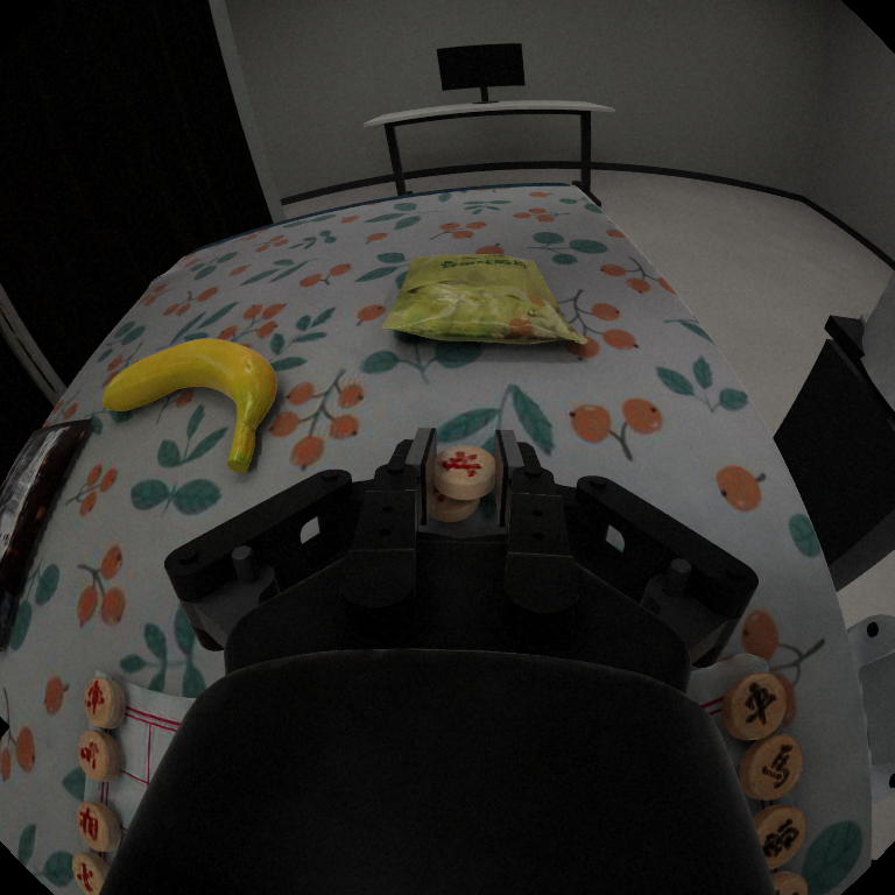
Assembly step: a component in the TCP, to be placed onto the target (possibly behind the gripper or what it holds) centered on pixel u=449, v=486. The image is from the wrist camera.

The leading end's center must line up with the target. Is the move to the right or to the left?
Left

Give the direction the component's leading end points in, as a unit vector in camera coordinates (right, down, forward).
[0.01, 0.83, 0.56]

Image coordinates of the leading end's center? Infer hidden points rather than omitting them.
[464, 481]

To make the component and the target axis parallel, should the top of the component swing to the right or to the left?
Left

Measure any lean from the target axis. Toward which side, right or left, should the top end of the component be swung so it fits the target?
left

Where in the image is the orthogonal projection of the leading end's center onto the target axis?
[447, 477]

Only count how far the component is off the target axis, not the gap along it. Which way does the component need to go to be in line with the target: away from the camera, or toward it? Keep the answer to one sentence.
It needs to go away from the camera.

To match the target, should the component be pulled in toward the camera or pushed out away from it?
Pushed out

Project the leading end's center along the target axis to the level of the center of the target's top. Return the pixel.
[466, 490]

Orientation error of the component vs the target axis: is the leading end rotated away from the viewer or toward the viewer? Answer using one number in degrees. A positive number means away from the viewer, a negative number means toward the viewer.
-15.2

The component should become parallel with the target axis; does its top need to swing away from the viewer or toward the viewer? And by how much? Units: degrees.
15.2 deg toward

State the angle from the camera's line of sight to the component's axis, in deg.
51.0

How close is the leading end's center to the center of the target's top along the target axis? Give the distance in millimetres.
6.5 mm

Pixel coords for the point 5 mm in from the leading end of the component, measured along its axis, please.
[464, 471]
